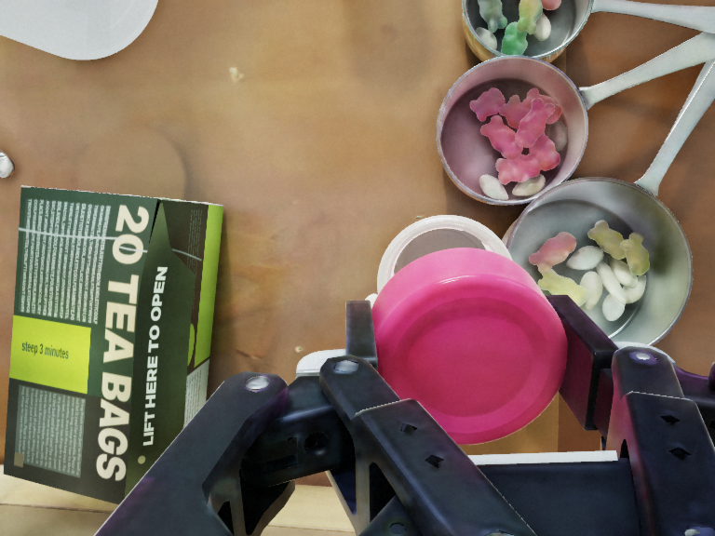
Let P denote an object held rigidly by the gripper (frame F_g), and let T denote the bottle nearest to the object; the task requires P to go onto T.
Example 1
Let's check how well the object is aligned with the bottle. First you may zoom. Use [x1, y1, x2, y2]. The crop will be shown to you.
[260, 180, 570, 490]
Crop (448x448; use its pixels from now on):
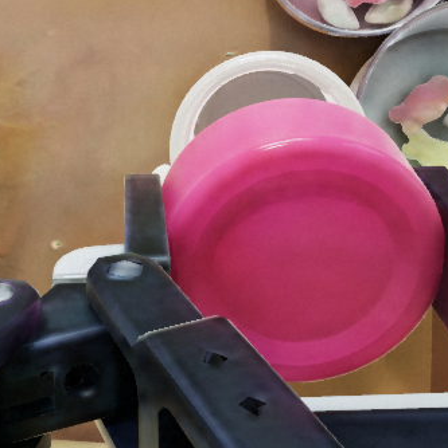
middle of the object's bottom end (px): (285, 219)
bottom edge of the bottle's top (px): (268, 247)
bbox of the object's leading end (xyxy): [156, 98, 415, 327]
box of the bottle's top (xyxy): [173, 56, 367, 246]
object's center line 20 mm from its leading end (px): (304, 272)
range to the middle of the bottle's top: 20.9 cm
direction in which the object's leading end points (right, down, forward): [-0.01, -0.37, 0.93]
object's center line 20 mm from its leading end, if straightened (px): (290, 236)
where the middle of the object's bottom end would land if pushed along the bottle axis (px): (278, 194)
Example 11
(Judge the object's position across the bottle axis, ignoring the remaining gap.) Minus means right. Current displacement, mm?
-2.5 mm
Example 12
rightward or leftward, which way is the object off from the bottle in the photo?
rightward
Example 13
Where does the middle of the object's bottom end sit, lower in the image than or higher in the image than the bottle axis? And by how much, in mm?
lower, 10.8 mm
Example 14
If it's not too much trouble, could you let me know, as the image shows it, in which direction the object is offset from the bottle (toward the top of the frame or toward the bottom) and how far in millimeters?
Toward the bottom of the frame, 10.8 mm
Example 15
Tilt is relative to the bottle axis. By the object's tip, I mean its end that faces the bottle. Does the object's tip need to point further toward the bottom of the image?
Yes
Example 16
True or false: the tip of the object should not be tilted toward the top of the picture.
True
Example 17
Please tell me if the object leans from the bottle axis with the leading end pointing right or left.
left
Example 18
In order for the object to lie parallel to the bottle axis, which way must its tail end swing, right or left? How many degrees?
left, 8°
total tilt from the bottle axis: 21°
